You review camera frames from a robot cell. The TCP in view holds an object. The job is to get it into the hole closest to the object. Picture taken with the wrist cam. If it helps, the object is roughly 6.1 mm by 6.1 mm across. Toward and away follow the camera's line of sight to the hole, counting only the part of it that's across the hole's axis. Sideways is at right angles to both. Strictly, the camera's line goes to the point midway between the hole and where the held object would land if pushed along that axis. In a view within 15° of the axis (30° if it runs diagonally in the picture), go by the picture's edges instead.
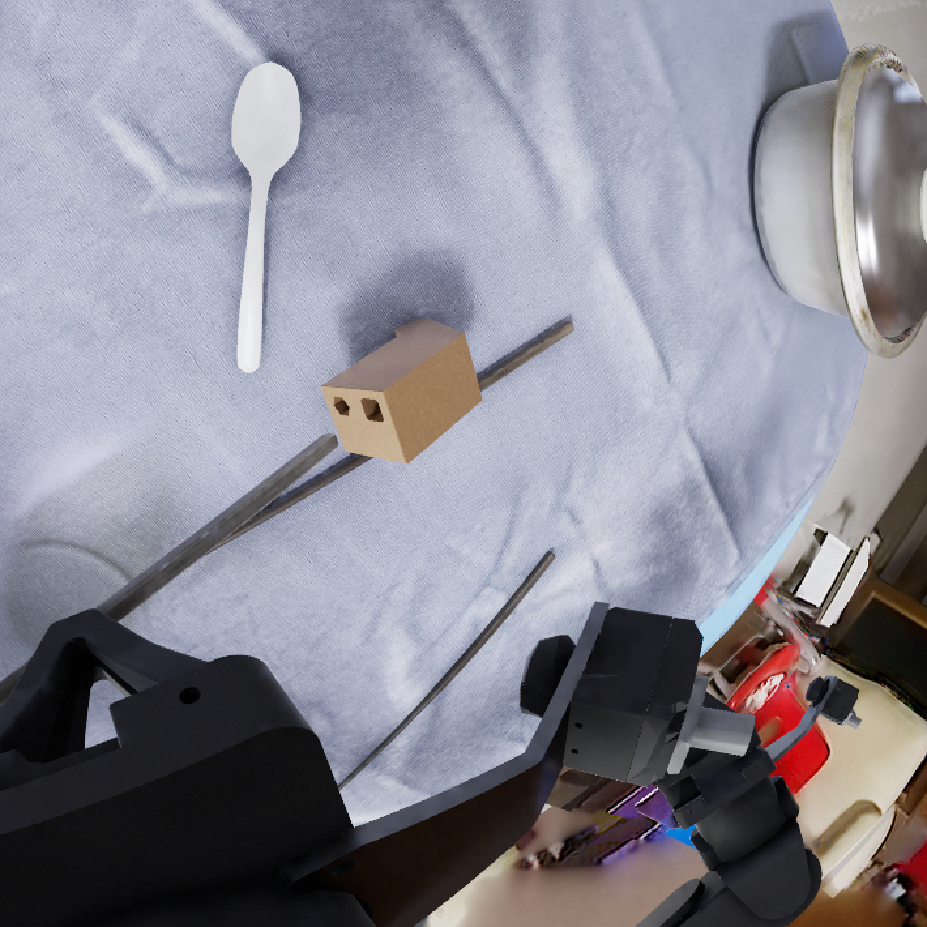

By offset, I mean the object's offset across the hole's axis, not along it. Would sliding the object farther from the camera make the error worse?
No
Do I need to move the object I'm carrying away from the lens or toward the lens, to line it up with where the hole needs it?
I need to move it away from the lens.
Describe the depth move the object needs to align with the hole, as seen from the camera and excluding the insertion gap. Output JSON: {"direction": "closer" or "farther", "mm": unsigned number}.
{"direction": "farther", "mm": 6.6}
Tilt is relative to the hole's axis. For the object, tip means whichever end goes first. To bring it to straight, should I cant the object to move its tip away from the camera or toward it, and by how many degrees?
Tip toward the camera, 12°
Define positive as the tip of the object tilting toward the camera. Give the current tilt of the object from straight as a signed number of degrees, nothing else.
-12
